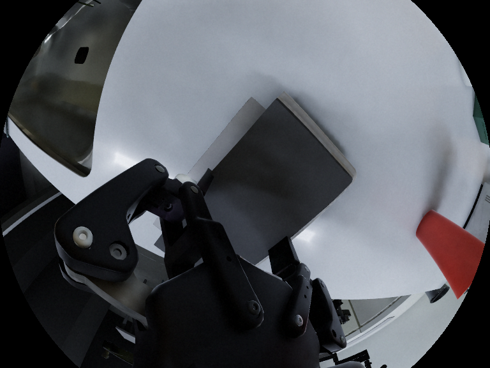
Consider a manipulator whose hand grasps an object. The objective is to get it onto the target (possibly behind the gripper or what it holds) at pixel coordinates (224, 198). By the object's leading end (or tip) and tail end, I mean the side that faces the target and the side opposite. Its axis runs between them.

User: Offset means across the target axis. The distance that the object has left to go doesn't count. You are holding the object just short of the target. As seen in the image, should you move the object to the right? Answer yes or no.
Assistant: No
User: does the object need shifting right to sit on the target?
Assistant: no
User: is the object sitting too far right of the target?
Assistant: yes
